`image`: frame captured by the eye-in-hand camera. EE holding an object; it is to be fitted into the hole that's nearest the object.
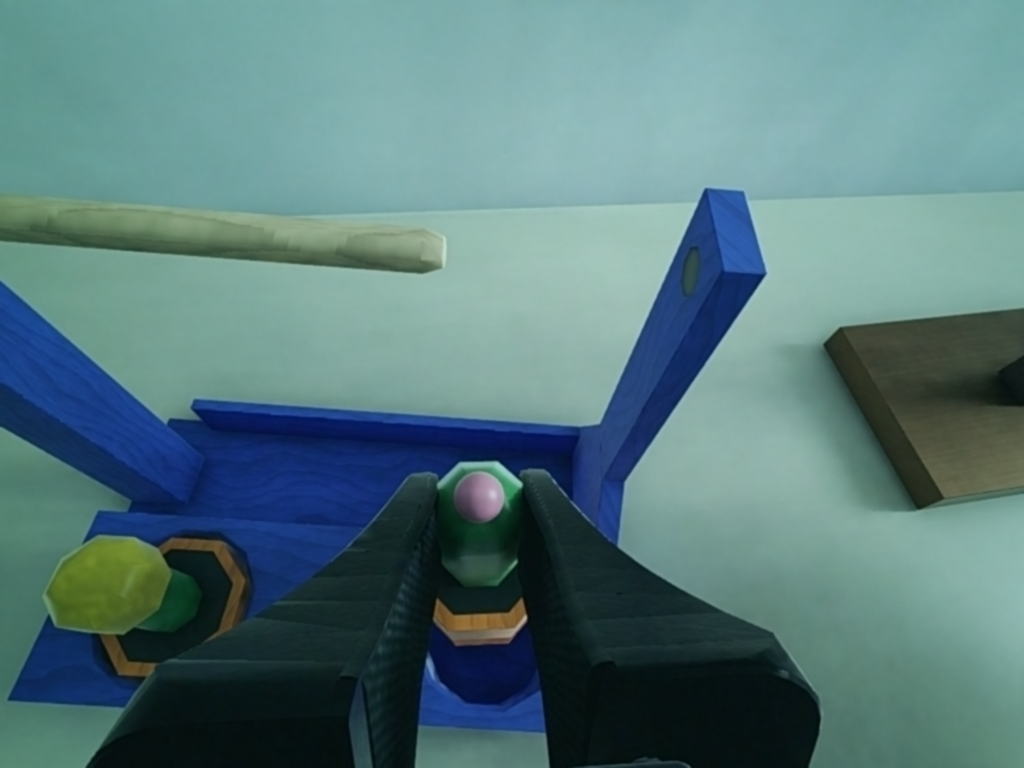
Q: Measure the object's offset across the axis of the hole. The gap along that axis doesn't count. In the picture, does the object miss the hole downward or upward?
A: It misses upward in the picture.
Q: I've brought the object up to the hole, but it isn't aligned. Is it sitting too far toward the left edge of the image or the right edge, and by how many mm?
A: The left edge, 3.0 mm
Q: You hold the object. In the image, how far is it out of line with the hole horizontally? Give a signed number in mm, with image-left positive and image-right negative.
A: +3.0 mm
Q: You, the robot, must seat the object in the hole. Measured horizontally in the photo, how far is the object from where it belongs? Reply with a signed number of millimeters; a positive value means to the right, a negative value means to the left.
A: -3.0 mm
